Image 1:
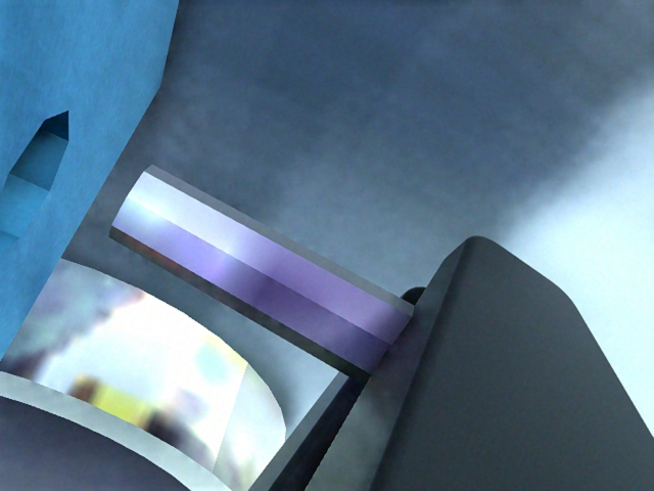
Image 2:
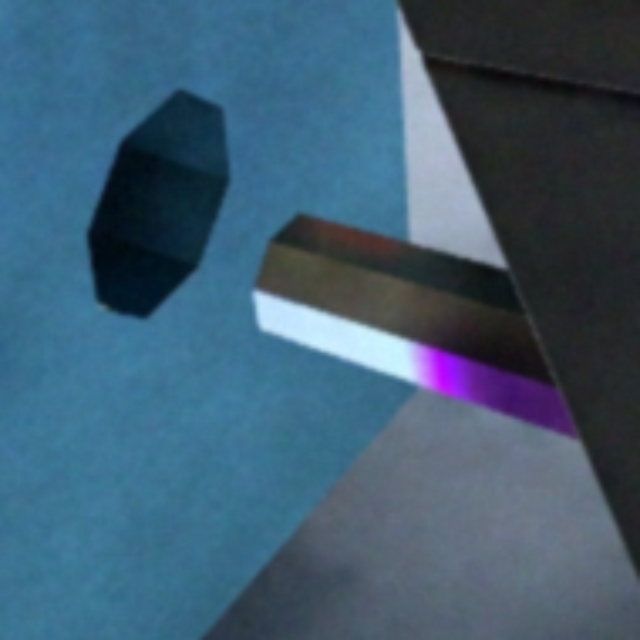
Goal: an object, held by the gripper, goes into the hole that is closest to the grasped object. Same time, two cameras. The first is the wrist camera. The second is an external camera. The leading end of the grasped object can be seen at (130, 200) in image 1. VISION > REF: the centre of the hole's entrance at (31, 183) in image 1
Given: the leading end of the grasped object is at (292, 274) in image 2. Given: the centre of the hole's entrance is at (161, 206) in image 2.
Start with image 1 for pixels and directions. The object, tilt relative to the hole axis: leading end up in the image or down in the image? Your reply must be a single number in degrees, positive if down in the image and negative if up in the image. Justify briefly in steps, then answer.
Leading end at (130, 200)
20 mm back along its center line: (366, 332)
If it were straight, that would be at (375, 312)
The difference has a component of 22.0 px down in the image
At about 13.01 px/mm, that's 22.0 / 13.01 = 1.7 mm
Its back end leans asin(1.7 / 20) = 5° that way, so its leading end points up in the image
Final answer: -5

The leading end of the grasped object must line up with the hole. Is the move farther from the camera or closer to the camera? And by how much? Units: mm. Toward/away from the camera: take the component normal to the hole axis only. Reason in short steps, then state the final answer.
Image 1: leading end at (130, 200), hole at (31, 183)
Image 2: leading end at (292, 274), hole at (161, 206)
Let g be the gap along the axis, d the offset away from image 1's camera, and s the offset downward in image 1
s ≈ -1.8 mm
In image 1 it looks 6.1 mm out along the axis: 0.97 g + 0.24 d = 6.1
In image 2 it looks 1.0 mm across the axis (down is positive): 0.93 d - 0.36 s = 1.0
Solving: g = 6.2 mm, d = 0.4 mm
Final answer: closer, 0.4 mm

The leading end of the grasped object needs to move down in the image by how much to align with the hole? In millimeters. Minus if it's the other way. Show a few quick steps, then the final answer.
Leading end at (130, 200), hole at (31, 183)
Gap along the axis ≈ 6.2 mm
Pushed straight in, it lands at (44, 161)
Its miss has a component of 26.1 px up in the image
Scale that way ≈ 14.65 px/mm
Offset = 26.1 / 14.65 = 1.8 mm
Final answer: 1.8

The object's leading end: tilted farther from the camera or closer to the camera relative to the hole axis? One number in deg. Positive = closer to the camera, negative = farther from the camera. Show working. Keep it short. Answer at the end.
If it were straight, the object would be seen about 84° from end-on
It's seen about 84° from end-on
Its back end leans 84 - 84 = 0°
Final answer: 0
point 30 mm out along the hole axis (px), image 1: (410, 353)
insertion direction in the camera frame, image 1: [-0.89, -0.42, -0.20]
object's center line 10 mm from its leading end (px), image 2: (486, 335)
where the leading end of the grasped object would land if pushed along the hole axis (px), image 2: (169, 232)

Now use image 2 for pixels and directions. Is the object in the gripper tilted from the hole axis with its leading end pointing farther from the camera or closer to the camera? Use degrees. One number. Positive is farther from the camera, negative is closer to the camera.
5
